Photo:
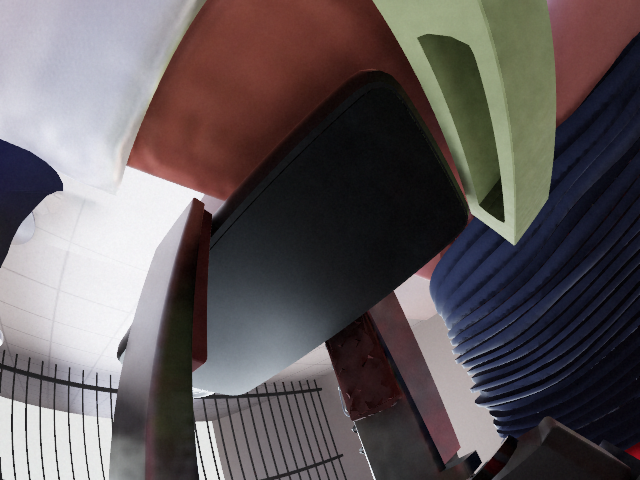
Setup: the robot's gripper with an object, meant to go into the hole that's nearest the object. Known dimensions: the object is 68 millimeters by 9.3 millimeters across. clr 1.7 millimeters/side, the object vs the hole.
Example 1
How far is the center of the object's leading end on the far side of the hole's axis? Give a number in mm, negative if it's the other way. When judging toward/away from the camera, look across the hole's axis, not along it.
10.1
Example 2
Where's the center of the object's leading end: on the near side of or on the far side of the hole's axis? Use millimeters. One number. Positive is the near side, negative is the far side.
-10.1
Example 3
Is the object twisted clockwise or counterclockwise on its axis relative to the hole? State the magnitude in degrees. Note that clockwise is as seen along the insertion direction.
Counterclockwise, 9.1 degrees
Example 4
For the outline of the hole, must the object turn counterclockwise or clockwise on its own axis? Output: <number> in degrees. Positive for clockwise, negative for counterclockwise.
9.1
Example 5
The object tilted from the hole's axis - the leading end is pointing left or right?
Right
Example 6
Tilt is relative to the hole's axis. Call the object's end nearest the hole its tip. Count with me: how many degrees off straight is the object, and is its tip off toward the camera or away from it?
5.2 degrees, toward the camera.
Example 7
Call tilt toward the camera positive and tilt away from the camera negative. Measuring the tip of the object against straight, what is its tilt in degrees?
+5.2°
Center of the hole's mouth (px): (479, 154)
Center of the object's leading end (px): (439, 151)
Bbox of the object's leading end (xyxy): [379, 68, 473, 213]
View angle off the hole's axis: 64.0 degrees
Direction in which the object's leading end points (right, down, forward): [0.72, -0.65, -0.26]
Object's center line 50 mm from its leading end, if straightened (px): (325, 277)
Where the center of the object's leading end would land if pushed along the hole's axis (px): (446, 143)
